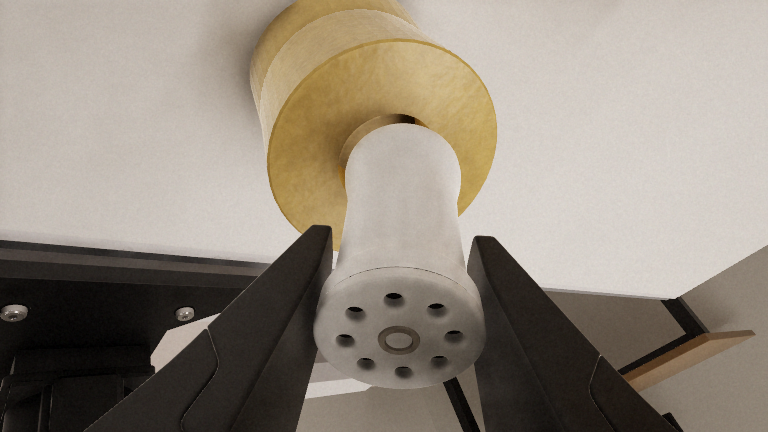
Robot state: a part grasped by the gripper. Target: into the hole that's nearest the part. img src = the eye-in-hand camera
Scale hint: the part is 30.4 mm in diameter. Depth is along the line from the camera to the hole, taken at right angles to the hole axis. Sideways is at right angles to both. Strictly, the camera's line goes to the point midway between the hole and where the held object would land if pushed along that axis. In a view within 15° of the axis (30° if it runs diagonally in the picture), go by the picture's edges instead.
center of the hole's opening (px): [389, 163]
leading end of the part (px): [402, 173]
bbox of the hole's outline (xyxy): [338, 113, 438, 207]
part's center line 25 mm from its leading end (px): [401, 229]
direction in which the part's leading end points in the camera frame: [0.05, -0.59, 0.81]
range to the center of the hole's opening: 13.3 cm
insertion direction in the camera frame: [-0.27, -0.55, 0.79]
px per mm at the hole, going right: 3.4
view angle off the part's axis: 30.5 degrees
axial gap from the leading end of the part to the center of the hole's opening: 13.1 mm
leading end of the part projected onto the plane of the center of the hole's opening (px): [389, 151]
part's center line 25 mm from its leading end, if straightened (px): [436, 226]

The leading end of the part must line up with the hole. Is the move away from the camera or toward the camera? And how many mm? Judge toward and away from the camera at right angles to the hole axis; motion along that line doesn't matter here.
away, 3.3 mm

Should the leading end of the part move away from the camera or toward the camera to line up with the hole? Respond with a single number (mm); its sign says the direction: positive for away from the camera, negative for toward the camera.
3.3

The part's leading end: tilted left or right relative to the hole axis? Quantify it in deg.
right, 16.4 degrees

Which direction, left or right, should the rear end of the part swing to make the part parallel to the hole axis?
right
